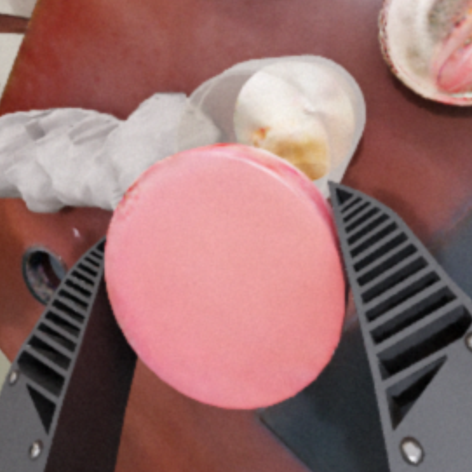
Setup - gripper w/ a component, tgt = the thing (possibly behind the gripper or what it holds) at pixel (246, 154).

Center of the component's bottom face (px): (230, 258)
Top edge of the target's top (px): (246, 69)
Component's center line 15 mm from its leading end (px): (212, 278)
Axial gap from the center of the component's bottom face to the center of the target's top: 31.6 mm
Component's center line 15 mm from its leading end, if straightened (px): (209, 284)
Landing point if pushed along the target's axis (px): (263, 217)
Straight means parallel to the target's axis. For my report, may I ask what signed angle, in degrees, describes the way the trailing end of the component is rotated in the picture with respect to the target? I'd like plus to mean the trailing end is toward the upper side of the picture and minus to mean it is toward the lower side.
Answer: +8°
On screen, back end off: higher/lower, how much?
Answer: Higher, 8°
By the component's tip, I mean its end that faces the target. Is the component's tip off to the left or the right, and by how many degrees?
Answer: The left, 4°
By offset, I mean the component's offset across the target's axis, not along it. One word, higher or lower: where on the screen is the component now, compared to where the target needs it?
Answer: lower
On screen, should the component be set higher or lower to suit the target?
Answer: higher
